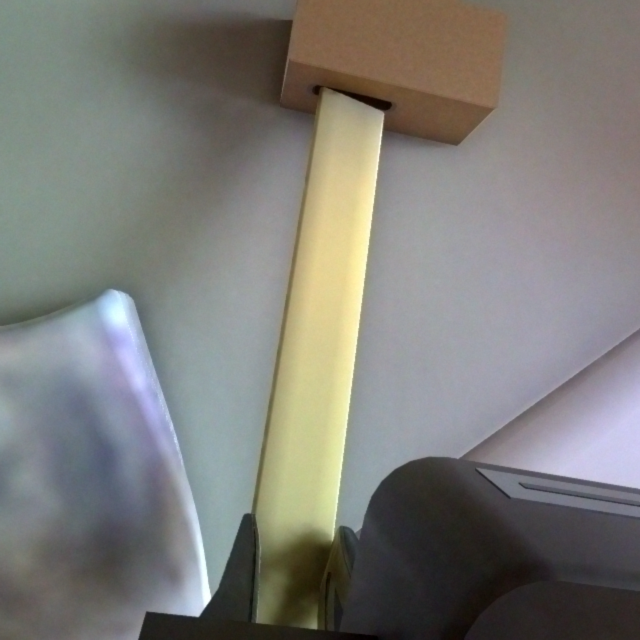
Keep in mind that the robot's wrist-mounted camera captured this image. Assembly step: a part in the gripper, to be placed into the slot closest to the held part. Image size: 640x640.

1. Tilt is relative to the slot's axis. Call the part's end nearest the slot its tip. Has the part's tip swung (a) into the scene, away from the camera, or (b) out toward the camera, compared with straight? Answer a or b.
a
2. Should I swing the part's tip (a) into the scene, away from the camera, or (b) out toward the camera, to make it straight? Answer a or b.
b
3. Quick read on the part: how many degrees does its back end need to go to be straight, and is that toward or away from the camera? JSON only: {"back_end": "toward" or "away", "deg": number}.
{"back_end": "away", "deg": 9}
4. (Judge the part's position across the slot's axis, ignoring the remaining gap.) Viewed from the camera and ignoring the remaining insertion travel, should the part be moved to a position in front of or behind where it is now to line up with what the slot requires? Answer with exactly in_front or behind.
behind
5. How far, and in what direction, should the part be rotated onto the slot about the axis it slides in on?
12 degrees counterclockwise
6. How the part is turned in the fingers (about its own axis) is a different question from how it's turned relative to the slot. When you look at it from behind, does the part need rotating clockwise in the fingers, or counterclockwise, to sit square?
counterclockwise
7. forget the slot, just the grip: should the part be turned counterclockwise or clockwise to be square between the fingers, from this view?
counterclockwise
